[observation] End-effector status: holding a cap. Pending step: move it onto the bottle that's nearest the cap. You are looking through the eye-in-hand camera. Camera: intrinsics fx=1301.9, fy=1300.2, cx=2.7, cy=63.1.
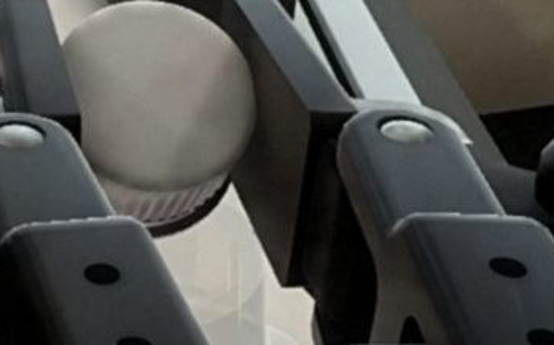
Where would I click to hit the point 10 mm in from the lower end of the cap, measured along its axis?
[145, 111]
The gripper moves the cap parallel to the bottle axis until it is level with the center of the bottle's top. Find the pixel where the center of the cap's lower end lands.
[139, 243]
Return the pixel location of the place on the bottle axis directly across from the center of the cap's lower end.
[158, 157]
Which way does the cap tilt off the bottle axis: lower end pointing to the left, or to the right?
left
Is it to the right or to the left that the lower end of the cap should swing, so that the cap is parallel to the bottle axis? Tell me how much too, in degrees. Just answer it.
12° right
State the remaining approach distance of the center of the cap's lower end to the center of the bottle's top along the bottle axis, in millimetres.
18.1 mm
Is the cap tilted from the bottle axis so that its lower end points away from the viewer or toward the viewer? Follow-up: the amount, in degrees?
29° away
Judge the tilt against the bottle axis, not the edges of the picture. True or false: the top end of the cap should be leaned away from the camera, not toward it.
True
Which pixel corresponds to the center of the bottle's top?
[164, 259]
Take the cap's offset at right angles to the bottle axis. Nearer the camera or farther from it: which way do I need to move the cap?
Nearer the camera.
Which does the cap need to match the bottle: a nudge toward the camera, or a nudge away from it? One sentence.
It needs a nudge toward the camera.
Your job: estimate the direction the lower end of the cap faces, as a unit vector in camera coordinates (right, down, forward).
[-0.08, 0.44, 0.90]
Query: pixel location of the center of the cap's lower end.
[132, 141]
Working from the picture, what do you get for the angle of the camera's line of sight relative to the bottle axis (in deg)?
46
